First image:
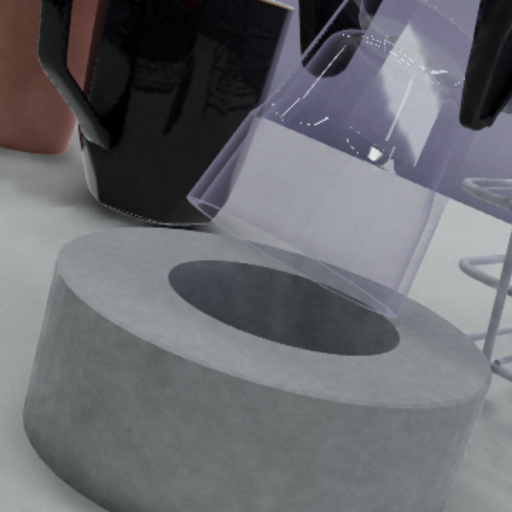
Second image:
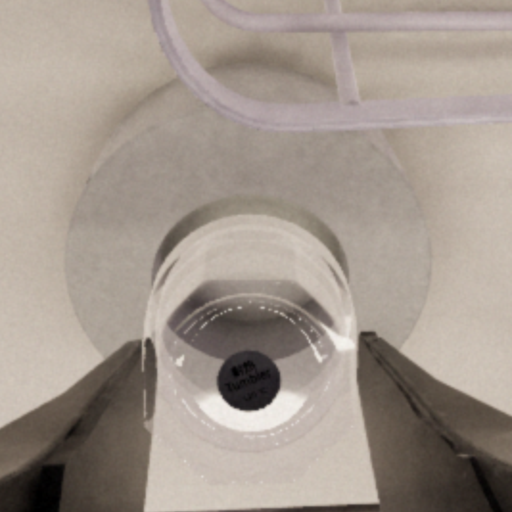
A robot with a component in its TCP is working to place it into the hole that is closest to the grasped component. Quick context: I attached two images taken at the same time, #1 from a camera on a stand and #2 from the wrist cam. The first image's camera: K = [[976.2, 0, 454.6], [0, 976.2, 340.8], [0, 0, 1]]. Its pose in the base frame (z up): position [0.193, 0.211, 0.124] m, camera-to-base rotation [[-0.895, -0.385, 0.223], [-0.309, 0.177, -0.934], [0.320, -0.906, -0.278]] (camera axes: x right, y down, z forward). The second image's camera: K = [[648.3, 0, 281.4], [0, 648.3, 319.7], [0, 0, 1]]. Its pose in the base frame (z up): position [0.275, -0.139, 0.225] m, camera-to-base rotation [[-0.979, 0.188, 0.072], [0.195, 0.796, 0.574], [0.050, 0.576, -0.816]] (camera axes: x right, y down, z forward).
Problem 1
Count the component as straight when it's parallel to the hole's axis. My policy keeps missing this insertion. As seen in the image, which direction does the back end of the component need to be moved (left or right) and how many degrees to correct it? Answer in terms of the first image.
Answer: Left, 13 degrees

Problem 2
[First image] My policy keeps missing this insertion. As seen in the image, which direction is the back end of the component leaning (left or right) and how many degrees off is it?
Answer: Right, 13 degrees

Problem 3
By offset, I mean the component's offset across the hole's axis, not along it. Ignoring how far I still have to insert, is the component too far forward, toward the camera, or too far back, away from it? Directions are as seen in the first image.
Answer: It's too far forward.

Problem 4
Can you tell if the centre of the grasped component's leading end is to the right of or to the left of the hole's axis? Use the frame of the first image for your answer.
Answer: left

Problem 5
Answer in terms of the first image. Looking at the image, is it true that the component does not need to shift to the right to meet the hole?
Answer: No

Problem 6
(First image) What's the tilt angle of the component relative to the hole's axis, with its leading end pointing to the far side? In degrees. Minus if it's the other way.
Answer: -20

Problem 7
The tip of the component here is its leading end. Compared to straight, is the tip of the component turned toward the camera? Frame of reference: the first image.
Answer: Yes
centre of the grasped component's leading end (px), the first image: (293, 259)
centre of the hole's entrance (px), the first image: (287, 304)
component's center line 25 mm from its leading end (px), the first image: (339, 180)
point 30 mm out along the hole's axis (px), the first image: (318, 201)
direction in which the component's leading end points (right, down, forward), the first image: [-0.48, 0.87, -0.09]
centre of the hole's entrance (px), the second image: (251, 286)
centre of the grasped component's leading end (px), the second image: (251, 316)
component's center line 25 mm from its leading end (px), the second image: (251, 334)
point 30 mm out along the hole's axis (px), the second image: (252, 341)
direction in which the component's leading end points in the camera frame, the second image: [-0.04, -0.20, 0.98]
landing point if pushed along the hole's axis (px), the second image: (250, 293)
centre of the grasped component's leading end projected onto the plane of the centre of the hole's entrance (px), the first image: (280, 305)
